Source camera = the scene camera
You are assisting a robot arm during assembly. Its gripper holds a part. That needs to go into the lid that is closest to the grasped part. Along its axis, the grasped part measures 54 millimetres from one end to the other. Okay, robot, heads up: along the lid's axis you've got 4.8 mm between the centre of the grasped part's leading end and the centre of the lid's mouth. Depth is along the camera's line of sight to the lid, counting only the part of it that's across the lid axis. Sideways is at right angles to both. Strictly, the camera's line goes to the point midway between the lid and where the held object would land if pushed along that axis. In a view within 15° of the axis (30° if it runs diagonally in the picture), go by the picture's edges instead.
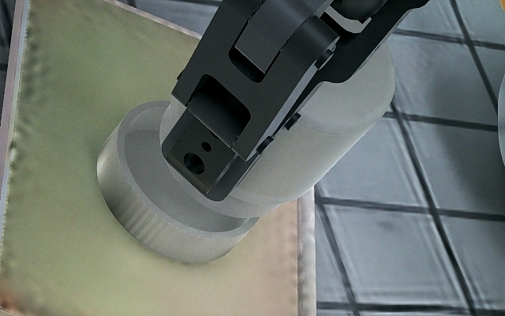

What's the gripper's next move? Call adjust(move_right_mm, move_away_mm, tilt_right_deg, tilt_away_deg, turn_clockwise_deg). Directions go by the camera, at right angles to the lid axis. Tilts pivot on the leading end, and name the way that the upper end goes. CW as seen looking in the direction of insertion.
adjust(-4.5, -9.4, -1, 8, 0)
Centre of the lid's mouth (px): (192, 168)
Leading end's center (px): (227, 152)
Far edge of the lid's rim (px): (224, 130)
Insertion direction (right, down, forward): [-0.51, 0.57, 0.64]
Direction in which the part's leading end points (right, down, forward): [-0.46, 0.50, 0.74]
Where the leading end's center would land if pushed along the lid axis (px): (218, 162)
